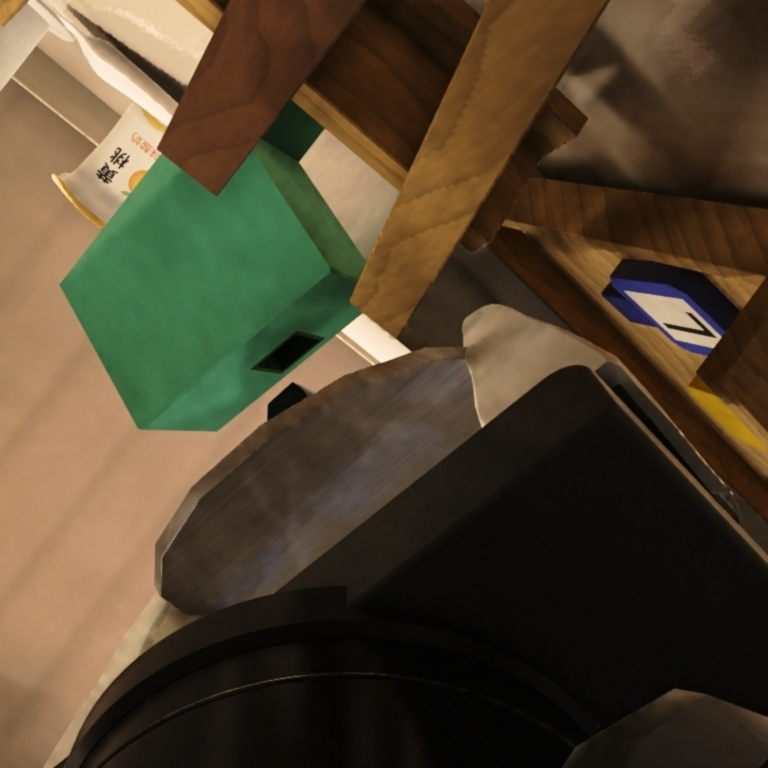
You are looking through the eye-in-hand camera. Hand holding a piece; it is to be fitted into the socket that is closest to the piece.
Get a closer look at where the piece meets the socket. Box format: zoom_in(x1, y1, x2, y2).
zoom_in(120, 280, 400, 560)
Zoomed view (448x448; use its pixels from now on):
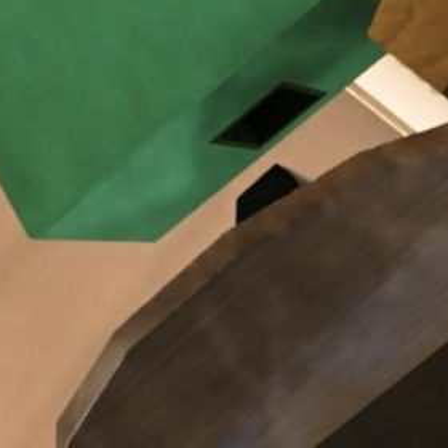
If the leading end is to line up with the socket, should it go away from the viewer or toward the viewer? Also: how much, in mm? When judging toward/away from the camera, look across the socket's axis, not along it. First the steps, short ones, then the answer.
Leading end at (269, 186), socket at (269, 117)
Gap along the axis ≈ 6.6 mm
Pushed straight in, it lands at (244, 144)
Its miss has a component of 9.8 px away from the viewer
Scale that way ≈ 2.81 px/mm
Offset = 9.8 / 2.81 = 3.5 mm
Final answer: toward, 3.5 mm
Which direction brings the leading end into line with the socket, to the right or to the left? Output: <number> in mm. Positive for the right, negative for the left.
4.5
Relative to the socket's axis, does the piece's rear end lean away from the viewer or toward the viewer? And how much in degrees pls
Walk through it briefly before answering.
If it were straight, the piece would be seen about 71° from end-on
It's seen about 61° from end-on
Its rear end leans 71 - 61 = 10° toward the viewer, so its leading end points away from the viewer
Final answer: toward, 10°
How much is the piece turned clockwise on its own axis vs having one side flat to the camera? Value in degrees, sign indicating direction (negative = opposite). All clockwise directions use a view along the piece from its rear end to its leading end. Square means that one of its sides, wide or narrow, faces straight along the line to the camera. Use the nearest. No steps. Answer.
-20
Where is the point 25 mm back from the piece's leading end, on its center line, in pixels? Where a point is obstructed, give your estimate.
(367, 342)
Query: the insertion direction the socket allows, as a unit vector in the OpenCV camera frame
[-0.52, -0.81, 0.28]
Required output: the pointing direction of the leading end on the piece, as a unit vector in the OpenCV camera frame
[-0.51, -0.73, 0.45]
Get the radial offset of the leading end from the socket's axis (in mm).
5.7 mm
